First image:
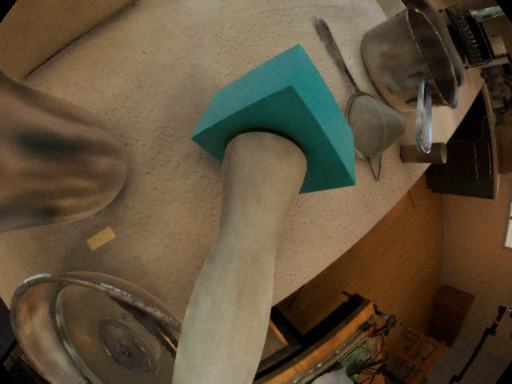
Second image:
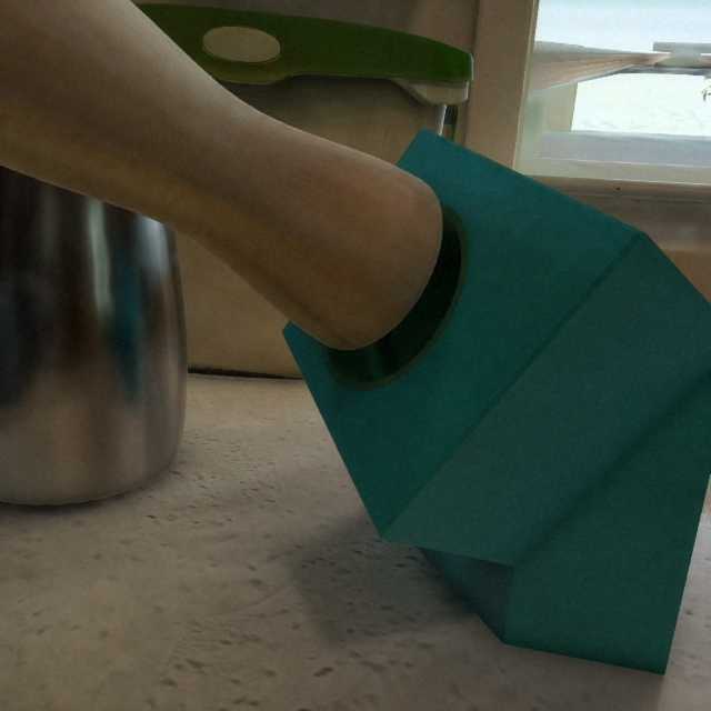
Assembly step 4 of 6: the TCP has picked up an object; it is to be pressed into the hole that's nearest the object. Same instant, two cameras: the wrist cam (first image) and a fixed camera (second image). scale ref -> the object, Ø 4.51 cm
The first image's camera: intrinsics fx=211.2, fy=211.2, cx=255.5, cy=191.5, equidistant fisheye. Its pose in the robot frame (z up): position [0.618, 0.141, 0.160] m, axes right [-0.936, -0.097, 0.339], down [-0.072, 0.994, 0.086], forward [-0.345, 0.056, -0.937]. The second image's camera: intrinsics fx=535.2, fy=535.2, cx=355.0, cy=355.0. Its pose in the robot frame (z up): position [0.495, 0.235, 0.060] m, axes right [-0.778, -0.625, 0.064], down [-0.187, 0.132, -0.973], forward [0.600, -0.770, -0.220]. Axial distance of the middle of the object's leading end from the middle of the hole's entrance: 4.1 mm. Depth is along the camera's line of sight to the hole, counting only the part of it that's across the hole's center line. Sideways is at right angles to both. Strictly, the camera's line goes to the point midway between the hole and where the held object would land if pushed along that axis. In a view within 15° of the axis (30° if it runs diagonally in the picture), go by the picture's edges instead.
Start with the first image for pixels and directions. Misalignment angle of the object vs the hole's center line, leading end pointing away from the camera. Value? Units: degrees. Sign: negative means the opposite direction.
-0.7
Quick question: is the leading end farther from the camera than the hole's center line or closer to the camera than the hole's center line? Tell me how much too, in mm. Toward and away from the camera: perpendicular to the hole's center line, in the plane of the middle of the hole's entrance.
4.8 mm closer
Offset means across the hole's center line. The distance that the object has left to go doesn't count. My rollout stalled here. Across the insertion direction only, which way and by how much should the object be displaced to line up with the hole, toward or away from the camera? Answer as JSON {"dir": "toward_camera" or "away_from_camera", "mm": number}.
{"dir": "away_from_camera", "mm": 4.8}
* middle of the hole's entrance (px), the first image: [266, 155]
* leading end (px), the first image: [266, 156]
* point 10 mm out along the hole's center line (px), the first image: [262, 169]
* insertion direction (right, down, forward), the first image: [0.22, -0.87, 0.44]
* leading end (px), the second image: [378, 268]
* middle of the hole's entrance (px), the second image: [385, 293]
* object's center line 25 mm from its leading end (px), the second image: [296, 219]
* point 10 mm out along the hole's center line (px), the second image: [355, 276]
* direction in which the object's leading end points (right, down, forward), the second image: [0.74, 0.33, 0.58]
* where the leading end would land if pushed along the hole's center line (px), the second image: [390, 275]
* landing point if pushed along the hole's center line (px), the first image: [268, 151]
